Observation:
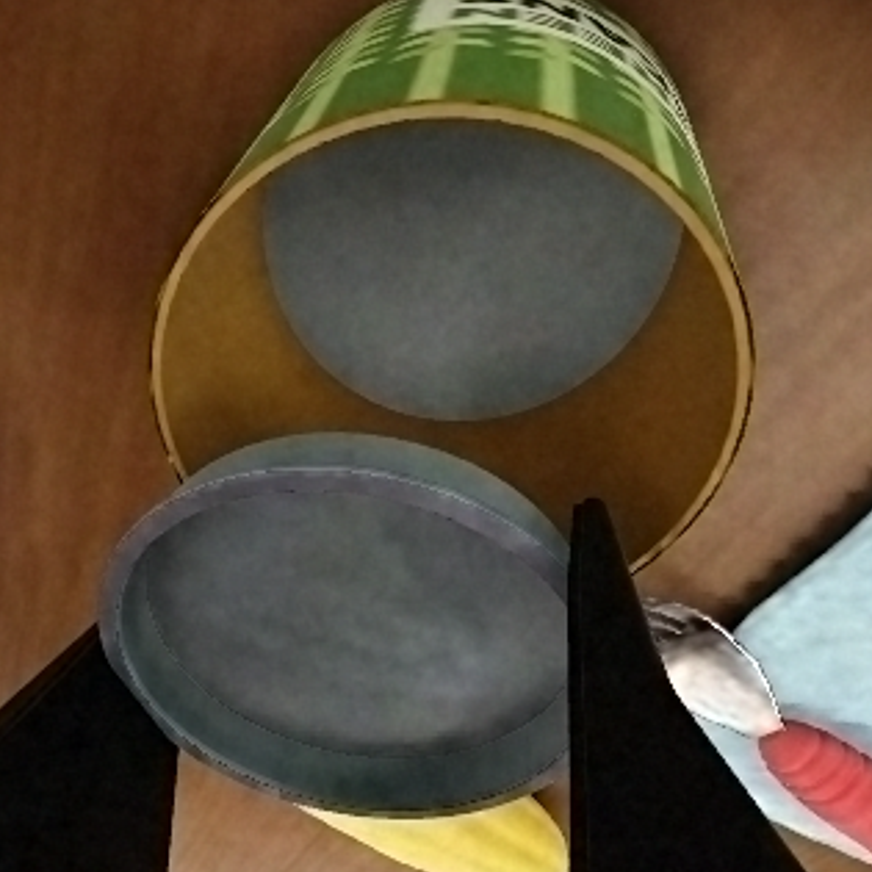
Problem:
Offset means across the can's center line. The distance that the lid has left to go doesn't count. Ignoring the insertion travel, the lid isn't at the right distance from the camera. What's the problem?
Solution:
It's too far from the camera.
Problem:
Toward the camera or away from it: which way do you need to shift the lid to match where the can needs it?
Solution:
Toward
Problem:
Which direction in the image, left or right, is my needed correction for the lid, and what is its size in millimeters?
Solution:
Right, 3.7 mm
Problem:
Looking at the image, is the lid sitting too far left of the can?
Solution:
Yes
